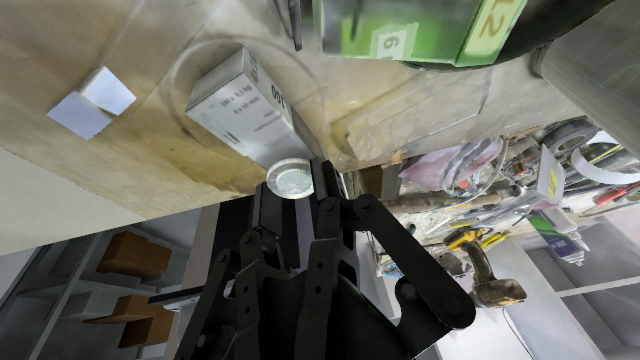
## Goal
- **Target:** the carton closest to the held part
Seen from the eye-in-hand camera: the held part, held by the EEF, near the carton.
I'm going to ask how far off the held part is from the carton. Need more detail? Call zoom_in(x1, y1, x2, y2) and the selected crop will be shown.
zoom_in(200, 70, 350, 220)
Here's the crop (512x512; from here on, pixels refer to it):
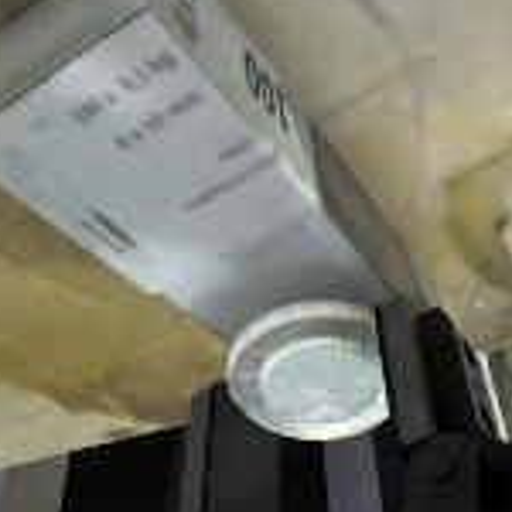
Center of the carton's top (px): (321, 330)
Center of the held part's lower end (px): (321, 367)
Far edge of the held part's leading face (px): (326, 424)
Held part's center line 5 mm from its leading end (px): (322, 384)
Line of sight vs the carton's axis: 48 deg
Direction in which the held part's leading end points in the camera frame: [-0.12, -0.73, 0.67]
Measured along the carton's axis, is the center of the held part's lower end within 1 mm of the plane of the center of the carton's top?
No
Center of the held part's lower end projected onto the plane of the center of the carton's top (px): (319, 341)
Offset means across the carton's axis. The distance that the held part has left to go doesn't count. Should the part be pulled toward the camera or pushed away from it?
pulled
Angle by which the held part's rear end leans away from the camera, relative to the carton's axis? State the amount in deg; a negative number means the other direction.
-5
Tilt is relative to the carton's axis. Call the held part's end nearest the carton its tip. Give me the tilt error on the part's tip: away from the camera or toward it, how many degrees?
Away from the camera, 5°
